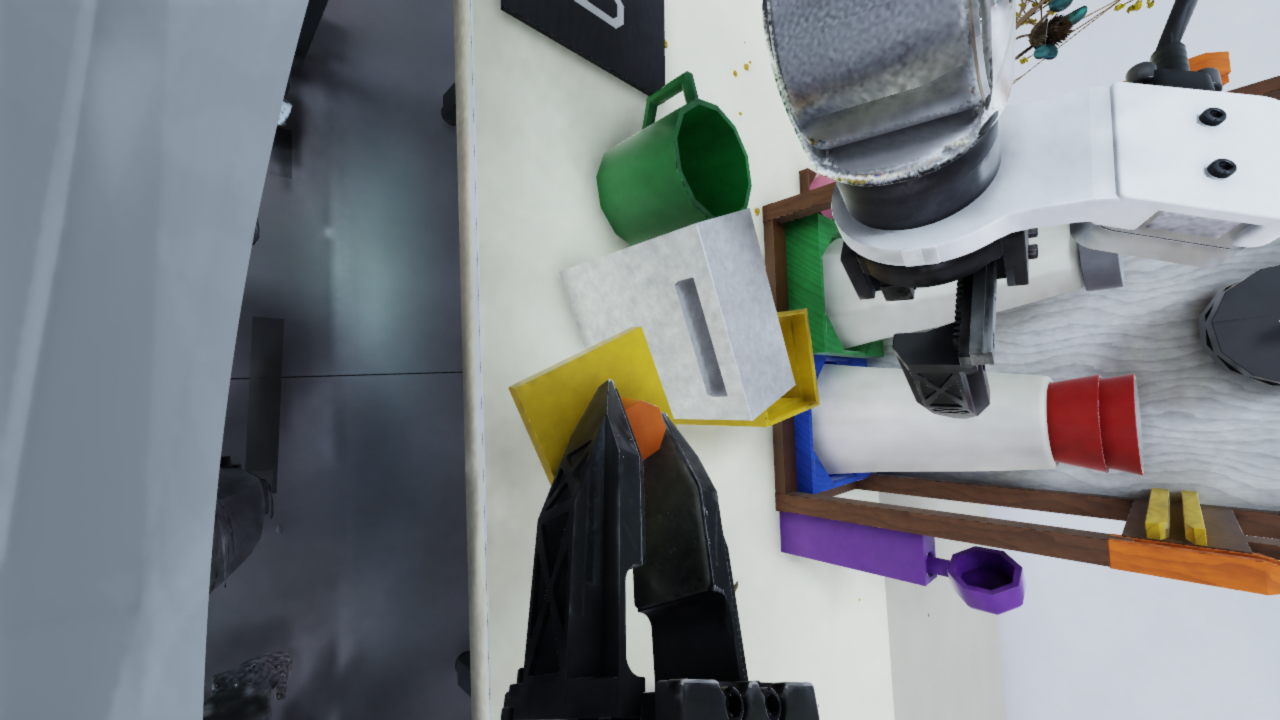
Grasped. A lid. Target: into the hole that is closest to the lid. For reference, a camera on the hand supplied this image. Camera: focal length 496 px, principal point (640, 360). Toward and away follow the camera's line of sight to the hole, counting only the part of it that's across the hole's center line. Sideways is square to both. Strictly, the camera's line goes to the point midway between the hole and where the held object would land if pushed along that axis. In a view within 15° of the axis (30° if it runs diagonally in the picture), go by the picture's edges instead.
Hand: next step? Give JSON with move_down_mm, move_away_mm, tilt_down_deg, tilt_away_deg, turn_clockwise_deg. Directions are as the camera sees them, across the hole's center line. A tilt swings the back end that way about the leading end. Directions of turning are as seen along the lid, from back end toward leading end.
{"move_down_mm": -7.7, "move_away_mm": 0.5, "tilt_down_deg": 0, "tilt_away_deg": -11, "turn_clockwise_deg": -1}

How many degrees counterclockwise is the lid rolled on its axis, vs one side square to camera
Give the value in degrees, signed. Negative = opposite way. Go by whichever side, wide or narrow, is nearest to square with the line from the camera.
-21
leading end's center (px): (657, 389)
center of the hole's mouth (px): (700, 339)
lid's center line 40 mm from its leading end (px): (557, 448)
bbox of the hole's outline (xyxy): [673, 277, 727, 396]
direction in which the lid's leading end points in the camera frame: [0.76, -0.41, 0.50]
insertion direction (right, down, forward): [0.67, -0.35, 0.66]
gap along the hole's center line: 32.4 mm
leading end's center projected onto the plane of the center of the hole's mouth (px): (711, 356)
